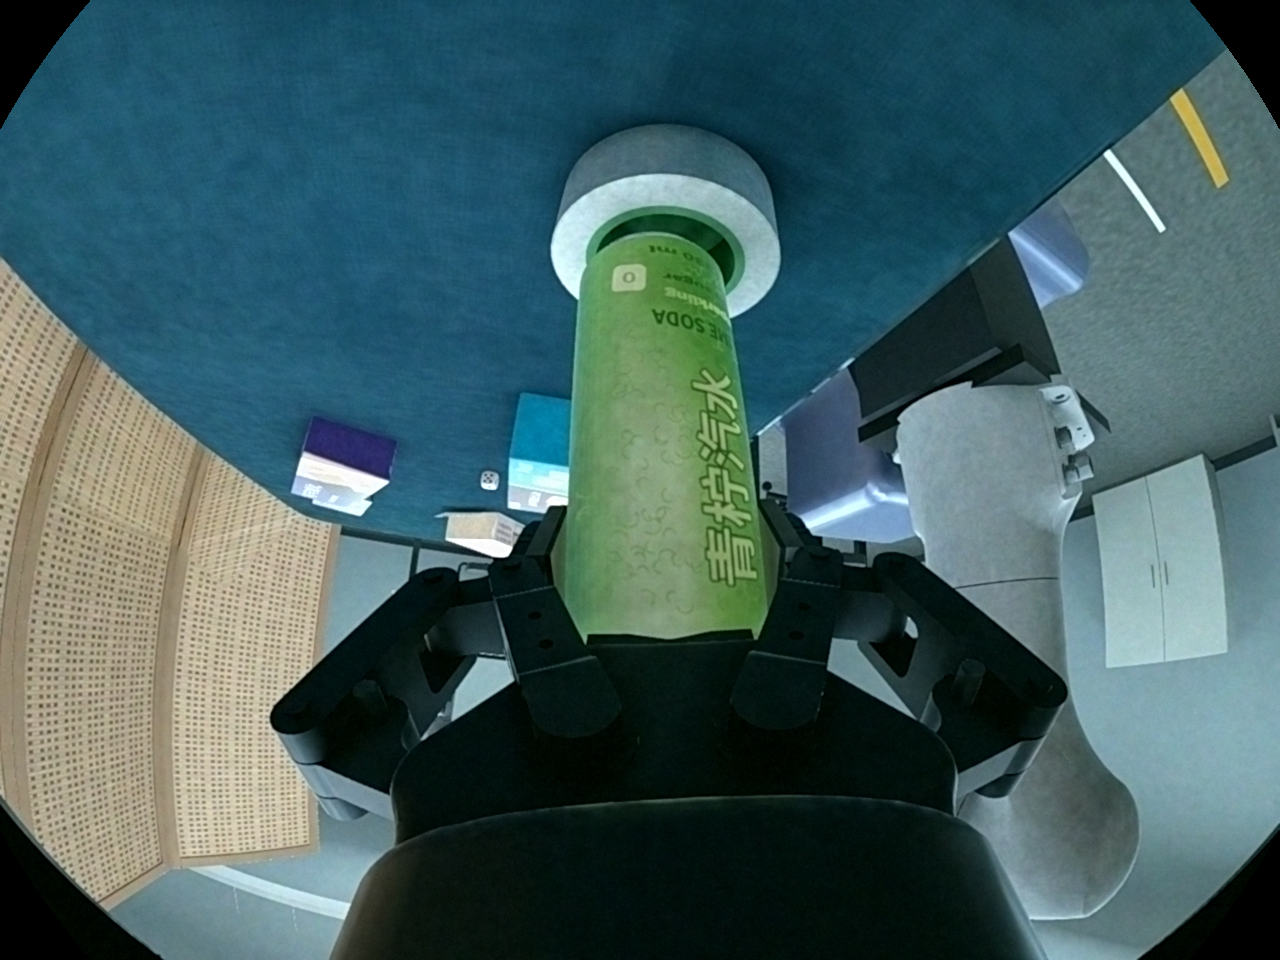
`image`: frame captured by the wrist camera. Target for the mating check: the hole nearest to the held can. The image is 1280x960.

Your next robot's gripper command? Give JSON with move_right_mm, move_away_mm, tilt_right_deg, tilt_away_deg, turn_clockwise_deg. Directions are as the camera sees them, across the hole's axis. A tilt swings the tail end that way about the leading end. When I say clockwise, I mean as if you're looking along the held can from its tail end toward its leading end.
{"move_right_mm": 5.5, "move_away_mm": 2.0, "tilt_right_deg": -5, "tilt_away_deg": 6, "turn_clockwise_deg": 0}
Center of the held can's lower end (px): [650, 278]
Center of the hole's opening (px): [665, 264]
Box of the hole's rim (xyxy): [595, 214, 734, 306]
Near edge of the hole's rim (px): [669, 213]
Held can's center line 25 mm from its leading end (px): [653, 323]
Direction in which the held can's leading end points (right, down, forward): [-0.02, -0.91, 0.41]
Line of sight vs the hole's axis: 47°
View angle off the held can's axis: 43°
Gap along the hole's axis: 10.0 mm
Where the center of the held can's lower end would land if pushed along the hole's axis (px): [652, 260]
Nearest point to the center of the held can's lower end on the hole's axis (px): [664, 282]
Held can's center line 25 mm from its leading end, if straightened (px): [647, 327]
